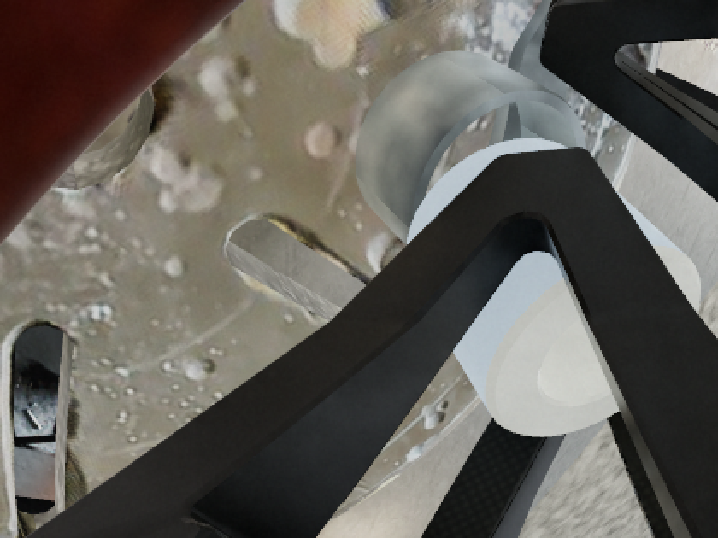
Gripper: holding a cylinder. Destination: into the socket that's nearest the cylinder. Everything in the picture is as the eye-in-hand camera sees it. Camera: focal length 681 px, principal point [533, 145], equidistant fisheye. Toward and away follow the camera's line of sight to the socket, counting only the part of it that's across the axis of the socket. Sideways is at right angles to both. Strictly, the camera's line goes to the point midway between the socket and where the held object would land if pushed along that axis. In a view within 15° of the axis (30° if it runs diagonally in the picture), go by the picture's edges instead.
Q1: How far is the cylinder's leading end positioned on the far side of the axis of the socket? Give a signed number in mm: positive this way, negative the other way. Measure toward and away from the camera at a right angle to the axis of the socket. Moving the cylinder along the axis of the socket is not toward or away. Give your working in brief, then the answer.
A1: Leading end at [501, 226], socket at [505, 190]
Gap along the axis ≈ 9.6 mm
Pushed straight in, it lands at [469, 200]
Its miss has a component of 22.5 px toward the camera
Scale that way ≈ 3.84 px/mm
Offset = 22.5 / 3.84 = 5.9 mm
Final answer: -5.9
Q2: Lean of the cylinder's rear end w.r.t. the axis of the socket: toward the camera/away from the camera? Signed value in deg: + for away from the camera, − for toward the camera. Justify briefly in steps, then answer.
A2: Leading end at [501, 226]
20 mm back along its center line: [560, 300]
If it were straight, that would be at [580, 289]
The difference has a component of 7.3 px toward the camera
At about 3.69 px/mm, that's 7.3 / 3.69 = 2.0 mm
Its rear end leans asin(2.0 / 20) = 6° that way, so its leading end points away from the camera
Final answer: -6
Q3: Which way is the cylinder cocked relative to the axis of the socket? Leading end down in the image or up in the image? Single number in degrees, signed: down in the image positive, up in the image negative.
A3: -9
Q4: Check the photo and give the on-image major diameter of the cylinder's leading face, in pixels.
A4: 205
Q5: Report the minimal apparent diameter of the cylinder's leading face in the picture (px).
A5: 148
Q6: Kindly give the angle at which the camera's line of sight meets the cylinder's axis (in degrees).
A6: 44
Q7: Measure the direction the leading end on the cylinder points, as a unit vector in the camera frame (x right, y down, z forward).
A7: [-0.47, -0.46, 0.76]
